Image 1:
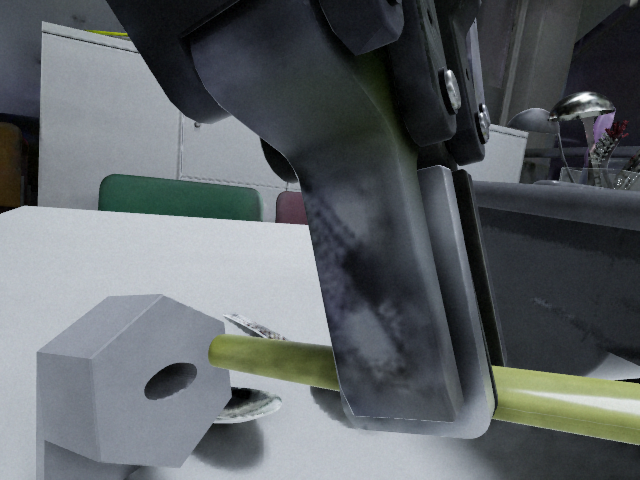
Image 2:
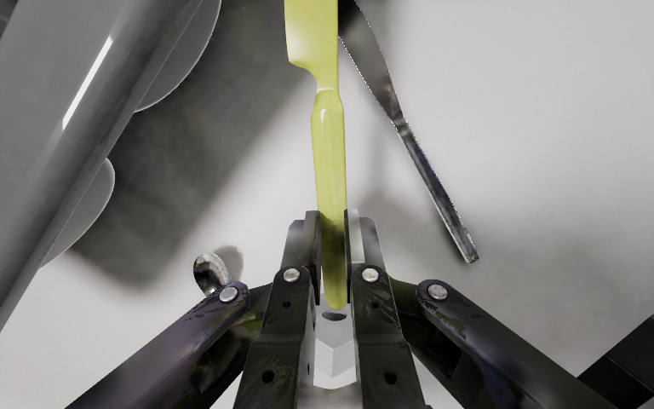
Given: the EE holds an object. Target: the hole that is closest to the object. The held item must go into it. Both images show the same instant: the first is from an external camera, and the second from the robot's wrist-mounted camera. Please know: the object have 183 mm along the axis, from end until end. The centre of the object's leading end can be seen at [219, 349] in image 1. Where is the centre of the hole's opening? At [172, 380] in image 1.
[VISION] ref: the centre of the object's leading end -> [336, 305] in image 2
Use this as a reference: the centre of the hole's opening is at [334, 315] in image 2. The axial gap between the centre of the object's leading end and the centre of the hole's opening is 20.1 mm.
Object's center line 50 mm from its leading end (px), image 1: [445, 383]
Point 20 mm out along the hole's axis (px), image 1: [225, 389]
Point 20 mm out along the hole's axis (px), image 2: [335, 292]
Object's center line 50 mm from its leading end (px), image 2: [332, 225]
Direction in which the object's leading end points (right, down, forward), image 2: [0.05, 0.92, 0.39]
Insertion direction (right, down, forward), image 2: [-0.02, 0.88, 0.47]
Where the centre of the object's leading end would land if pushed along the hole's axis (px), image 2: [335, 328]
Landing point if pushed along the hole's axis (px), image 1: [166, 345]
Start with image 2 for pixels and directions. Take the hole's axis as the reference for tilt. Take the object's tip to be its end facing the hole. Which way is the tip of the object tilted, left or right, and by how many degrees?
Right, 5 degrees
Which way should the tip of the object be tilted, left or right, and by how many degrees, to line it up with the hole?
Left, 5 degrees
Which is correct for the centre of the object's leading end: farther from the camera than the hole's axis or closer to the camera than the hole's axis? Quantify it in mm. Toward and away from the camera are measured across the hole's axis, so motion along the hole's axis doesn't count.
Closer, 9.3 mm
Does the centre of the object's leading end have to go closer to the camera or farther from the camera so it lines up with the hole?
Farther
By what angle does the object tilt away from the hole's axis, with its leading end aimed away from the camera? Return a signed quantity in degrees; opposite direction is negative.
-5
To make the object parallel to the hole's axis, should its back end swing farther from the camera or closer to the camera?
Closer
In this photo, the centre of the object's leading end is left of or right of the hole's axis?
Right
